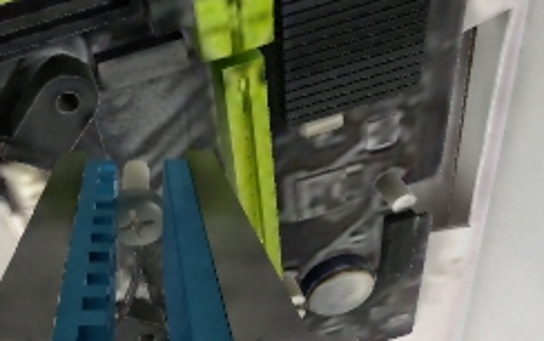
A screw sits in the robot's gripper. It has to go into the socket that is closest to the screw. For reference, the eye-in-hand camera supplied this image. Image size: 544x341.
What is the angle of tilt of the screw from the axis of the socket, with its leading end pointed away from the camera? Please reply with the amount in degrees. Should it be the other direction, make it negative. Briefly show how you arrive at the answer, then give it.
Leading end at [136, 169]
10 mm back along its center line: [136, 204]
If it were straight, that would be at [150, 213]
The difference has a component of 10.7 px closer to the camera
At about 5.02 px/mm, that's 10.7 / 5.02 = 2.1 mm
Its back end leans asin(2.1 / 10) = 12° that way, so its leading end points farther from the camera
Final answer: 12
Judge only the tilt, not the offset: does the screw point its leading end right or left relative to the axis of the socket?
Right
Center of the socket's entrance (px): [68, 103]
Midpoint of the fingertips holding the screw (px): [136, 211]
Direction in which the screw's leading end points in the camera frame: [0.04, -0.51, 0.86]
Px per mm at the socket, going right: 5.4
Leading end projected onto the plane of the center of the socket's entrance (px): [108, 87]
